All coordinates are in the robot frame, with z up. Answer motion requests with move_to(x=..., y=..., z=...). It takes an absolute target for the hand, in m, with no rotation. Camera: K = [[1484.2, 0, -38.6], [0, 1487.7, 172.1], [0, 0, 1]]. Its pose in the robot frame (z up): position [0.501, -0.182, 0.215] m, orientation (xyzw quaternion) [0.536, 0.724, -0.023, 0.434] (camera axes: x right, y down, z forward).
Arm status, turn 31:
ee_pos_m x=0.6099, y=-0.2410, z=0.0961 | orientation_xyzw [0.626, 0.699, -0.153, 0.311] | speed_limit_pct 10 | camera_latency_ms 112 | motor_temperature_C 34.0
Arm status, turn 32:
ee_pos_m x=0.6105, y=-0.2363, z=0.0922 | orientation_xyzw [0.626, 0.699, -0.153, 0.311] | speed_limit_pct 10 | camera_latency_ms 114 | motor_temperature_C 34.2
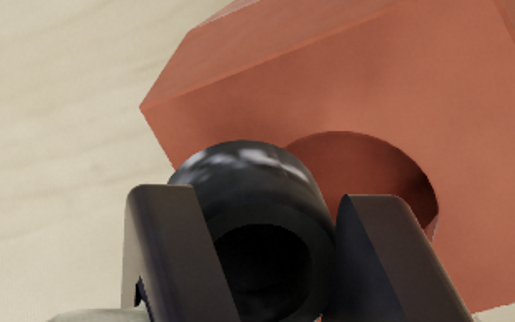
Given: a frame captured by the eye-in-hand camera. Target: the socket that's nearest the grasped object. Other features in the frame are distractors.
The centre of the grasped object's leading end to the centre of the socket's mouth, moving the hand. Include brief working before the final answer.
Now at x=0.6105, y=-0.2363, z=0.0922
Move by x=0.0045, y=0.0071, z=-0.0160
x: 0.6105 + 0.0045 = 0.6150
y: -0.2363 + 0.0071 = -0.2292
z: 0.0922 - 0.0160 = 0.0762
So: move_to(x=0.6150, y=-0.2292, z=0.0762)
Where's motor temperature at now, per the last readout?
34.2 C
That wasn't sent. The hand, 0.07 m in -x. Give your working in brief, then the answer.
Now at x=0.6105, y=-0.2363, z=0.0922
Move by x=-0.0700, y=0.0000, z=0.0000
x: 0.6105 - 0.0700 = 0.5405
y: -0.2363 + 0.0000 = -0.2363
z: 0.0922 + 0.0000 = 0.0922
So: move_to(x=0.5405, y=-0.2363, z=0.0922)
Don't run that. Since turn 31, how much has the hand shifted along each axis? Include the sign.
x=0.0006, y=0.0047, z=-0.0039
